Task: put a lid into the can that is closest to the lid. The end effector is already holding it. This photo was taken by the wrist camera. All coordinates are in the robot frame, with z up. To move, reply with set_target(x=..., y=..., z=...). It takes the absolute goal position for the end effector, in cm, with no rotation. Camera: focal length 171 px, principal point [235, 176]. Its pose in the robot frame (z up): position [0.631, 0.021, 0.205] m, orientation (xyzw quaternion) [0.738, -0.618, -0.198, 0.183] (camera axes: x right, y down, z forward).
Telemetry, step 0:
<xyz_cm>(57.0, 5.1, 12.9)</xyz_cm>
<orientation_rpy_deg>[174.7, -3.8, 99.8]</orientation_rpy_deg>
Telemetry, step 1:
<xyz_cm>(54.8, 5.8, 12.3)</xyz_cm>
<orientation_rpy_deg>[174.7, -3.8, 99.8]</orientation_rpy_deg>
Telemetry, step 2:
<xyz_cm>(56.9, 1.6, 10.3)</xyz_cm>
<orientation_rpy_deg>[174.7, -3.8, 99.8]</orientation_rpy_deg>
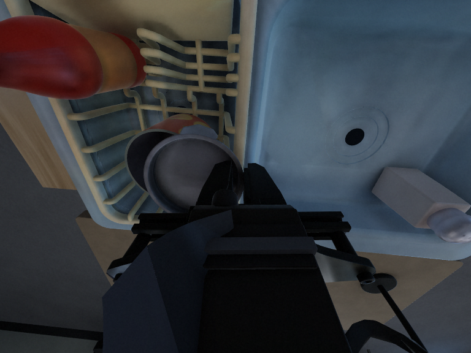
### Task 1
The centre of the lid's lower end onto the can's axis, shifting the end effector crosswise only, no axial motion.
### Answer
set_target(x=56.4, y=4.2, z=10.3)
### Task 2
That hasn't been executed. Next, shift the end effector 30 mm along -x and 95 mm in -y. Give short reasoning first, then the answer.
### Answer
Now at (56.9, 1.6, 10.3)
Move by (-3.0, -9.5, 0.0)
x: 56.9 - 3.0 = 53.9
y: 1.6 - 9.5 = -7.9
z: 10.3 + 0.0 = 10.3
=> set_target(x=53.9, y=-7.9, z=10.3)
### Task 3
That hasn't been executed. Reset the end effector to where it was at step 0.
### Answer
set_target(x=57.0, y=5.1, z=12.9)
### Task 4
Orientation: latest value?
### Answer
[174.7, -3.8, 99.8]
